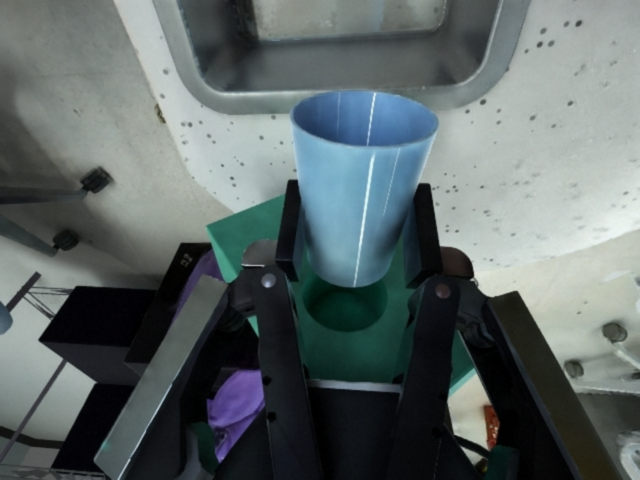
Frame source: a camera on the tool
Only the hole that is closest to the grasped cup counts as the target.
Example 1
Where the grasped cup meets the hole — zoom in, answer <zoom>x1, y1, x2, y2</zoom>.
<zoom>160, 80, 550, 470</zoom>
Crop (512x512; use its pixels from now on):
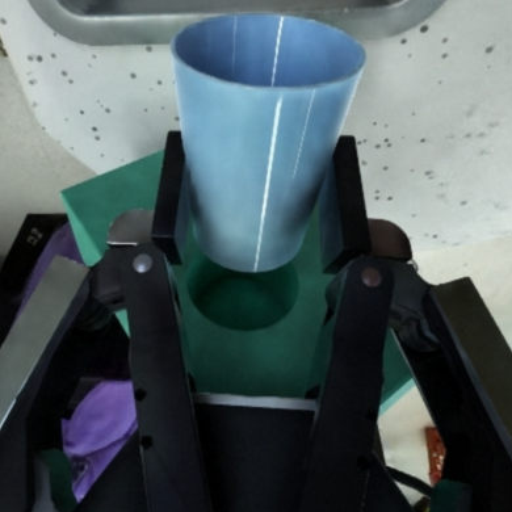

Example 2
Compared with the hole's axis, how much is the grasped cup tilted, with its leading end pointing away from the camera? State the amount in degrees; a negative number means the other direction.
-5.2

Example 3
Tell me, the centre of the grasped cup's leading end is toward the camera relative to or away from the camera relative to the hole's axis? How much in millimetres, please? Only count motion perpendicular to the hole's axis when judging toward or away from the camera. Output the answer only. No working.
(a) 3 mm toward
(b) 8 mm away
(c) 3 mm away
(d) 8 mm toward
c

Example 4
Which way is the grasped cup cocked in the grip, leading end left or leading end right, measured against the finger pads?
Left

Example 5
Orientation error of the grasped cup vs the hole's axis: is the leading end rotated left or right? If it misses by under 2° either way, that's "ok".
ok
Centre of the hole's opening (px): (242, 279)
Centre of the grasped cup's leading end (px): (247, 232)
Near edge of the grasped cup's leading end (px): (242, 273)
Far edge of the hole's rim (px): (247, 236)
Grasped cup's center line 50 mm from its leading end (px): (260, 102)
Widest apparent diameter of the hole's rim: 113 px
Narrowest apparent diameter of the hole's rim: 94 px
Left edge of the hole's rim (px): (187, 271)
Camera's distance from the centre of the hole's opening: 17.1 cm
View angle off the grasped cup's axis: 45.6°
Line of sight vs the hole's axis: 34.2°
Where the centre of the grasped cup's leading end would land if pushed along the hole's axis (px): (242, 272)
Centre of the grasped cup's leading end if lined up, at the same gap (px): (247, 239)
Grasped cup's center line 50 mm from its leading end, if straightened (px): (262, 111)
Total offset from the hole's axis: 3 mm
